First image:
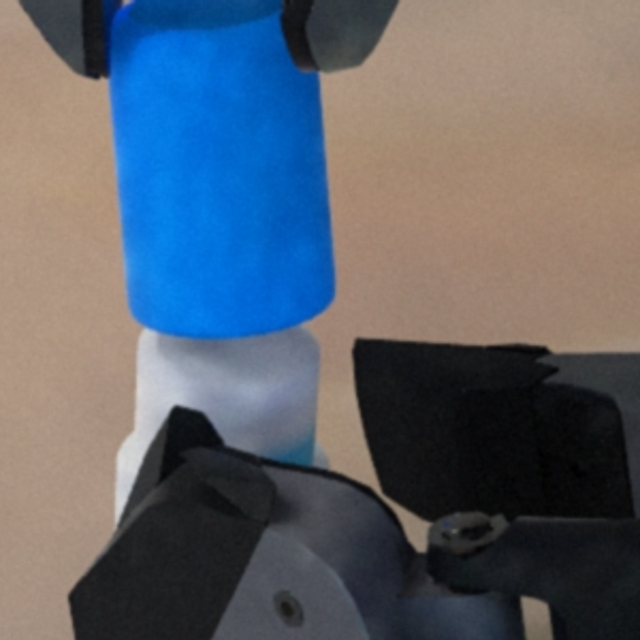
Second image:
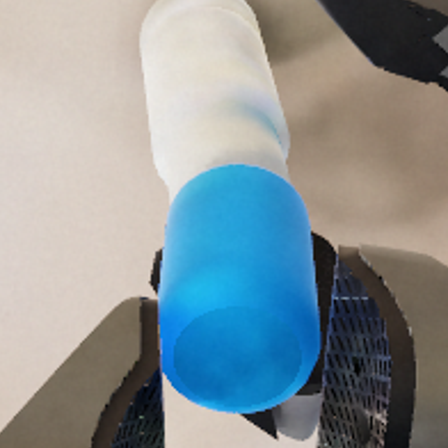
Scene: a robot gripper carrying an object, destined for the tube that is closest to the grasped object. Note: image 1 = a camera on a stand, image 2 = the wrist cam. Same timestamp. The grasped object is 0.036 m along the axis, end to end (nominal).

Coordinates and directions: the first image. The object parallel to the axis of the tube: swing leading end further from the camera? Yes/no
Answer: Yes

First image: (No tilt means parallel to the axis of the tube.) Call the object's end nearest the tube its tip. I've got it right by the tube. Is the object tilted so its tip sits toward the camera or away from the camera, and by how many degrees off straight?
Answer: Tip toward the camera, 9°

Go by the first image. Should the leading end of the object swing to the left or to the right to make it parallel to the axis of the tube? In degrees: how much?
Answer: Left, 7 deg

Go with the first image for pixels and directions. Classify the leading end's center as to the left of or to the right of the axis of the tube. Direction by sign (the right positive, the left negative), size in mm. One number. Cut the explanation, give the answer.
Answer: 0

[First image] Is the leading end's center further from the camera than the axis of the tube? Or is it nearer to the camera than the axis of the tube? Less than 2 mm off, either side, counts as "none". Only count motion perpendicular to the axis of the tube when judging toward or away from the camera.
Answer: none

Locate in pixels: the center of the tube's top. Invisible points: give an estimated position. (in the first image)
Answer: (229, 341)

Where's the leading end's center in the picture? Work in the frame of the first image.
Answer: (232, 299)

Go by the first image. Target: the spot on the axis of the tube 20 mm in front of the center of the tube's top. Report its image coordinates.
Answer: (236, 194)

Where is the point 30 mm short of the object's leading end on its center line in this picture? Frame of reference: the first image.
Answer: (211, 56)

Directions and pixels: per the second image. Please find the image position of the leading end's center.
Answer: (238, 228)

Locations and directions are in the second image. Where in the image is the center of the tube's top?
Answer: (233, 206)

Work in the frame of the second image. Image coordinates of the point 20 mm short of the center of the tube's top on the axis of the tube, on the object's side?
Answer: (248, 282)

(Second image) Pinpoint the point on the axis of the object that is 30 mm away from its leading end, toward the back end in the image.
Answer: (237, 333)

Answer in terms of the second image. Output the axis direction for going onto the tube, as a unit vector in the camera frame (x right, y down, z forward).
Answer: [-0.14, -0.73, 0.67]

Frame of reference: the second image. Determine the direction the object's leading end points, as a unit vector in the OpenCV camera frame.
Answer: [-0.01, -0.63, 0.78]

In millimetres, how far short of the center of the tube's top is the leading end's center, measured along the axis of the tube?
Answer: 6 mm

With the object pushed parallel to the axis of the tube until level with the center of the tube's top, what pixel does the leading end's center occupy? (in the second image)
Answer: (233, 206)

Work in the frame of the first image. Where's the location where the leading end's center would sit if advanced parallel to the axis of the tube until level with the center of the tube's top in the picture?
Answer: (230, 342)
